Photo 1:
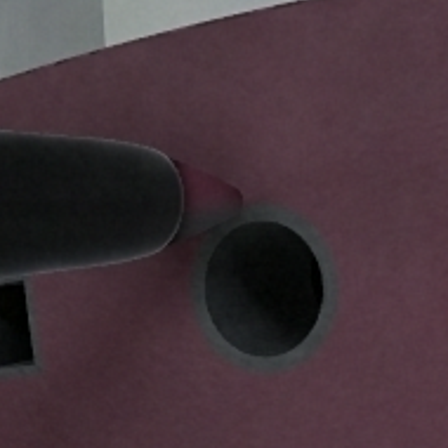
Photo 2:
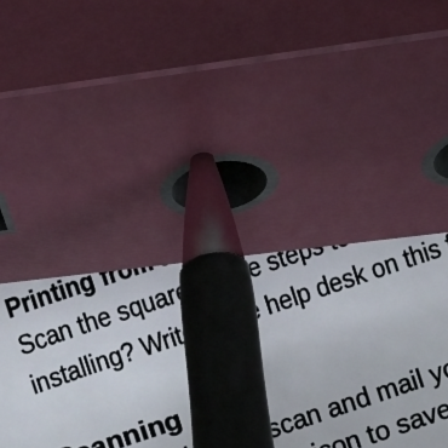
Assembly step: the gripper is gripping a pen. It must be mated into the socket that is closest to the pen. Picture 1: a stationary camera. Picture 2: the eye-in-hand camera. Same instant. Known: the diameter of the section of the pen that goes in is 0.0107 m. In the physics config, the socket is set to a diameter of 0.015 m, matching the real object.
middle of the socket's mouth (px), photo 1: (261, 289)
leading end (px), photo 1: (230, 201)
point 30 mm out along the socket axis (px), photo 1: (106, 314)
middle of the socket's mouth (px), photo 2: (219, 187)
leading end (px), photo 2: (201, 158)
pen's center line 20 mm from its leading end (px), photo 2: (214, 278)
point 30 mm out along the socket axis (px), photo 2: (237, 360)
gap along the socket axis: 0.6 mm
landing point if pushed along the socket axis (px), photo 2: (201, 154)
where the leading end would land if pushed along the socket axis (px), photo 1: (232, 201)
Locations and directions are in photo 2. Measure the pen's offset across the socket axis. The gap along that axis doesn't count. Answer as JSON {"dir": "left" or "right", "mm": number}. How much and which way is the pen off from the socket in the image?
{"dir": "left", "mm": 2.1}
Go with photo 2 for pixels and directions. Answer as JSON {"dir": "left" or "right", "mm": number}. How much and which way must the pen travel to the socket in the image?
{"dir": "right", "mm": 2.1}
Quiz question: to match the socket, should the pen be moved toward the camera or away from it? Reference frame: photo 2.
Away from it
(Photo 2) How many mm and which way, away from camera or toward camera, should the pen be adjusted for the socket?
10.1 mm away from the camera.
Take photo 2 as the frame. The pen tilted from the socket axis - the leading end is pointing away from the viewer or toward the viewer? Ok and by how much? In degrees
1° toward
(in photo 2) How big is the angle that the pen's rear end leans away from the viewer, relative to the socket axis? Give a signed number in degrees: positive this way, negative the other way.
1
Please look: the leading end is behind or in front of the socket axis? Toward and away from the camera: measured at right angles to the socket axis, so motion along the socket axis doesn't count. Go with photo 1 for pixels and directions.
behind
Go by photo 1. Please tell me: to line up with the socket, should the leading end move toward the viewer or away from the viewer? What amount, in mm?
3.4 mm toward
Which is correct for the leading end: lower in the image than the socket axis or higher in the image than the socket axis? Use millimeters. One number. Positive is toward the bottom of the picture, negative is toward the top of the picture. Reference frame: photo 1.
-9.8
